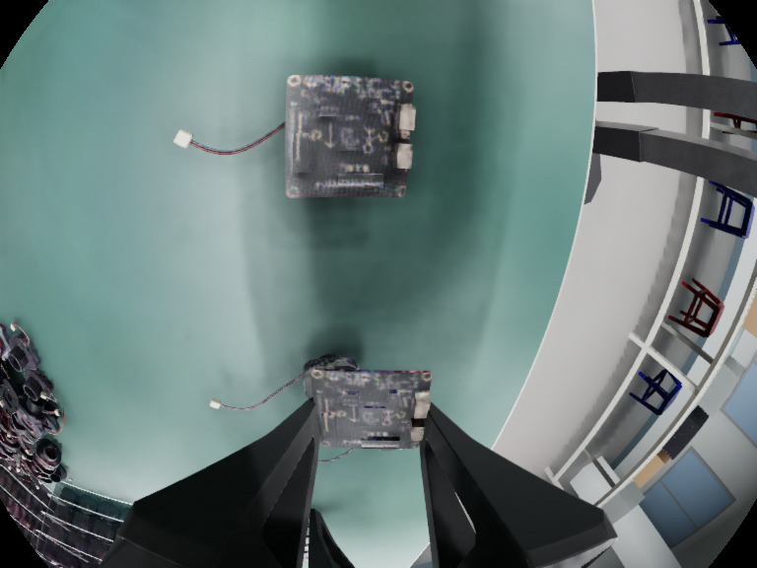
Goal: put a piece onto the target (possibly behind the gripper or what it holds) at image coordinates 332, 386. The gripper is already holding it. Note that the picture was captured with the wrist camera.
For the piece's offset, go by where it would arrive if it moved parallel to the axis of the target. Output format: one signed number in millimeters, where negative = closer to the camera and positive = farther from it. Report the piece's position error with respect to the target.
-12
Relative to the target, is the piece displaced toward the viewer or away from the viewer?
Toward the viewer
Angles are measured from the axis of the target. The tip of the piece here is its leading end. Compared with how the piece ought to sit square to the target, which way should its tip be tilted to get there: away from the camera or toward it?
Toward it
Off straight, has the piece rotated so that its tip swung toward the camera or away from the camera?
Away from the camera
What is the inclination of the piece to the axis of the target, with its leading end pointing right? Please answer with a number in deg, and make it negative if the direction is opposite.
11
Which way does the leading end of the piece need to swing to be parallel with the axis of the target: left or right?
Left
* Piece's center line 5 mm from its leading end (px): (370, 421)
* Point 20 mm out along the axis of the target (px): (337, 420)
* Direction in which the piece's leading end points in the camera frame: [-0.01, -0.35, 0.94]
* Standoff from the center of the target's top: 28 mm
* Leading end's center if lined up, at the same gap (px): (340, 437)
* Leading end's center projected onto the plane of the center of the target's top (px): (356, 360)
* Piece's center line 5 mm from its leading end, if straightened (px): (373, 422)
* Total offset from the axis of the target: 18 mm
